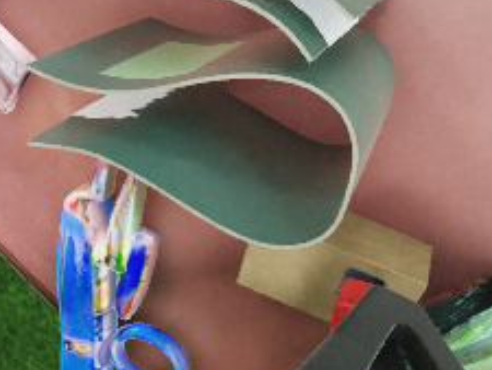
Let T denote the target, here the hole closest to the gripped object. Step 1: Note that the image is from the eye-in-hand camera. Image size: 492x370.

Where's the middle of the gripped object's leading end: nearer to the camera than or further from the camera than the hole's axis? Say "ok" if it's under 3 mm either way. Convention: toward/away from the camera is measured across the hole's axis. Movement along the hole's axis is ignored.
nearer

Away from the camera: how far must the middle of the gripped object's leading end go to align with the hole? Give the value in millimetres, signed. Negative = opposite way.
4

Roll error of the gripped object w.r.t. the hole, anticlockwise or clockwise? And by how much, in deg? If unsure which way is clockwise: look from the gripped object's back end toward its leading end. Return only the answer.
anticlockwise, 10°

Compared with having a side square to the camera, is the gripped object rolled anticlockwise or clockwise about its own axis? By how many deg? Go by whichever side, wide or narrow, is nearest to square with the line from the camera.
anticlockwise, 3°

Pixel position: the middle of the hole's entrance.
(361, 290)

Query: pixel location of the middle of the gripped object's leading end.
(360, 297)

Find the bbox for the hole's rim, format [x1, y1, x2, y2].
[335, 266, 388, 313]

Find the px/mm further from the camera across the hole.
2.9

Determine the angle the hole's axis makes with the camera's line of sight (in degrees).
36°

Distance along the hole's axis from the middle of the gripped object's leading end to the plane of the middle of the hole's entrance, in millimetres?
8 mm
